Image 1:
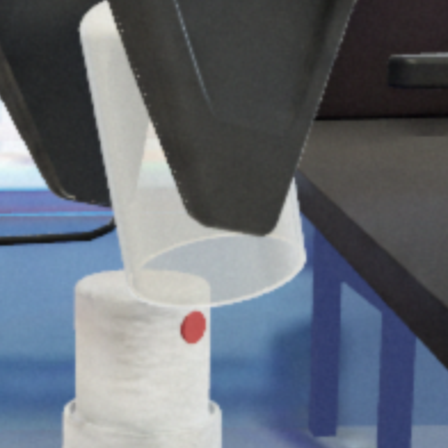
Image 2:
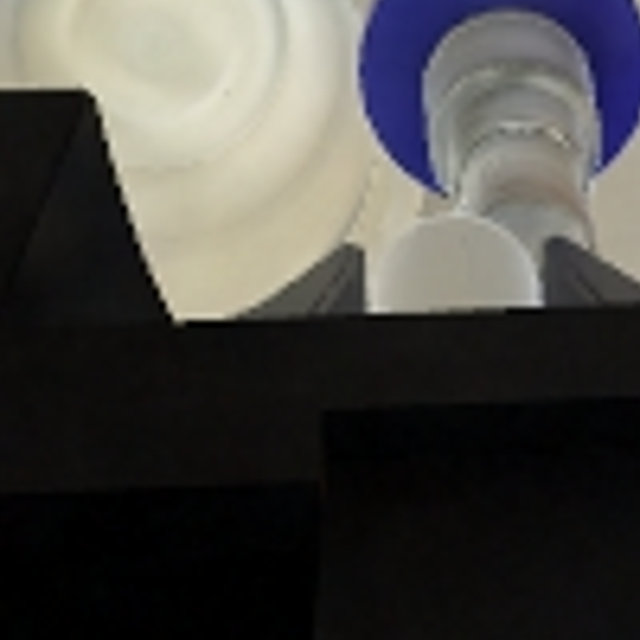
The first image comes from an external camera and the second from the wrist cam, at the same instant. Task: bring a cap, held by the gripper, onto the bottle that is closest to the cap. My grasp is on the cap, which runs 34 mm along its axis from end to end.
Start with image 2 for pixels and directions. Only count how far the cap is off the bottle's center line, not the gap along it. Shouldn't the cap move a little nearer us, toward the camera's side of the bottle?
Yes

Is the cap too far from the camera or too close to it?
Too far from the camera, by 1.8 mm.

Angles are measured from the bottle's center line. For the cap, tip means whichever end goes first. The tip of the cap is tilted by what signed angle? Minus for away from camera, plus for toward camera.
-15°

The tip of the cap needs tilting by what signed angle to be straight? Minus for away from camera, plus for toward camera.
+15°
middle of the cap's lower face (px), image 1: [215, 269]
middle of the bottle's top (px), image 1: [142, 281]
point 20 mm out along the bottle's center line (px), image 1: [142, 124]
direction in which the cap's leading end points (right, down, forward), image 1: [0.19, 0.87, 0.45]
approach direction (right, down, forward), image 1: [0.02, 0.96, 0.29]
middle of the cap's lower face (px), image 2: [455, 303]
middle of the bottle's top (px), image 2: [533, 267]
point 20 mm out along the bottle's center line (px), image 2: [551, 381]
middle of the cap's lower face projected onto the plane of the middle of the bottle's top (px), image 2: [454, 289]
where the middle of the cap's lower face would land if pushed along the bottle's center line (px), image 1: [215, 291]
